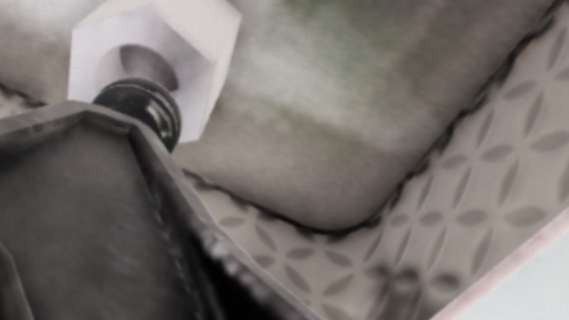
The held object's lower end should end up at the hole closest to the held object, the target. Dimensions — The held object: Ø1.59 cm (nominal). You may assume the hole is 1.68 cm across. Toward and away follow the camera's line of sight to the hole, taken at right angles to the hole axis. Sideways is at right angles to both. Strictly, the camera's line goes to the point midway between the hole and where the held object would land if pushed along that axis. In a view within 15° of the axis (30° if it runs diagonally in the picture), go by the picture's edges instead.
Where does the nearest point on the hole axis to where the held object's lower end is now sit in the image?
(115, 112)
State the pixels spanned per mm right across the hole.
5.2
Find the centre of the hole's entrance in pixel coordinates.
(135, 85)
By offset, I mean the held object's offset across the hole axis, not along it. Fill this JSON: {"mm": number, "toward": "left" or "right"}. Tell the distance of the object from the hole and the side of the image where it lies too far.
{"mm": 4, "toward": "right"}
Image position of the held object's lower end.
(138, 117)
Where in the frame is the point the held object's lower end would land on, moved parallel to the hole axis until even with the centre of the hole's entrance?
(156, 90)
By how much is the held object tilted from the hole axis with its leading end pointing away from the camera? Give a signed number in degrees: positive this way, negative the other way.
0
